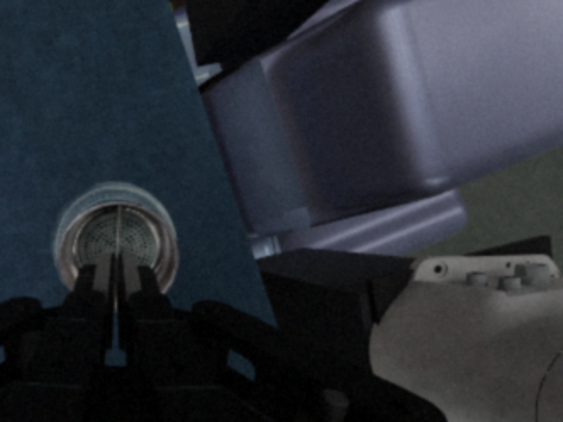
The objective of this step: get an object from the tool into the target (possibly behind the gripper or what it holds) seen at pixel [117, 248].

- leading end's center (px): (118, 249)
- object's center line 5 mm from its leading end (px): (118, 253)
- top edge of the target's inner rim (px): (118, 192)
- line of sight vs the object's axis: 20°
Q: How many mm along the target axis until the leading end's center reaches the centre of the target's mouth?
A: Unclear when looking along the axis: about 0 to 18 mm. A look from the side would help.
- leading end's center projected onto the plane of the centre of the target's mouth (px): (116, 248)
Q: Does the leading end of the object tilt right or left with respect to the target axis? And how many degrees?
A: Hard to tell from this view: probably between 6° left and 24° right. A closer look or another angle would help.
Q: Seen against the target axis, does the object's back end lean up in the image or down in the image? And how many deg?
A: Unclear from this view: probably between 8° down and 39° down. I'd look again from closer, or from another side.
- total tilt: 17°
